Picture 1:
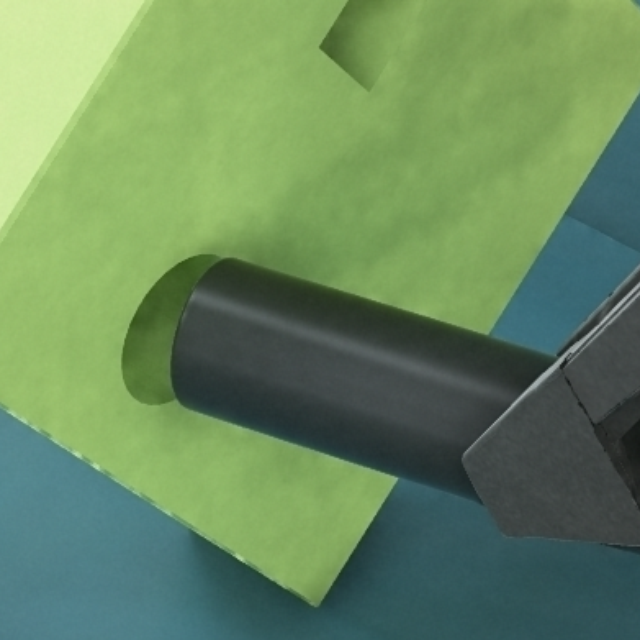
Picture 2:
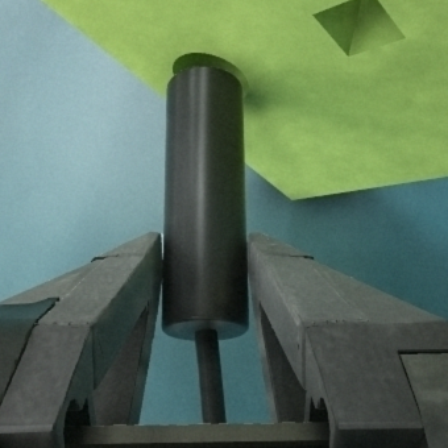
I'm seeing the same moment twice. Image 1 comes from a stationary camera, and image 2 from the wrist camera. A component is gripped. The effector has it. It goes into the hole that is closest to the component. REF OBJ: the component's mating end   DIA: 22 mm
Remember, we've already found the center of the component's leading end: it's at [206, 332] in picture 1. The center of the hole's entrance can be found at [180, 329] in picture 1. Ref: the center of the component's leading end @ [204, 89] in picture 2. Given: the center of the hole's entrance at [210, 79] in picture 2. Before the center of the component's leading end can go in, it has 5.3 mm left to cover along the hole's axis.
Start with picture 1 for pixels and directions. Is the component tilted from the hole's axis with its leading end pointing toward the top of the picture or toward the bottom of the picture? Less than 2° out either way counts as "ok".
down
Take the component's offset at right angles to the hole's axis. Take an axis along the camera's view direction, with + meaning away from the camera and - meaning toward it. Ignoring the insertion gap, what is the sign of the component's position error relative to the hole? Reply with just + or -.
-
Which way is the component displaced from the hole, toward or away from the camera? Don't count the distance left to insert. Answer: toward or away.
toward
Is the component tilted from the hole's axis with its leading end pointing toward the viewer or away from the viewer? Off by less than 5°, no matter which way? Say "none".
toward
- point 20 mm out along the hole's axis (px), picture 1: [284, 390]
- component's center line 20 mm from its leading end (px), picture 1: [334, 372]
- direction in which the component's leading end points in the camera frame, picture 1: [-0.87, -0.28, 0.41]
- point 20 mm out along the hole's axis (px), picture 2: [192, 137]
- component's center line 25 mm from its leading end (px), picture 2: [205, 165]
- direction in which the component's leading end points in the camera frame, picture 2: [-0.02, -0.94, 0.34]
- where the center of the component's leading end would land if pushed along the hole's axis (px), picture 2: [209, 74]
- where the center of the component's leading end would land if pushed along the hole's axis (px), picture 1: [179, 316]
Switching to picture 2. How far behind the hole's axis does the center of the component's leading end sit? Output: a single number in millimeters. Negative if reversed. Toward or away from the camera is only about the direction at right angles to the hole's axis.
-2.3
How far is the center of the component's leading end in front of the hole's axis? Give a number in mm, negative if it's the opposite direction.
+2.3
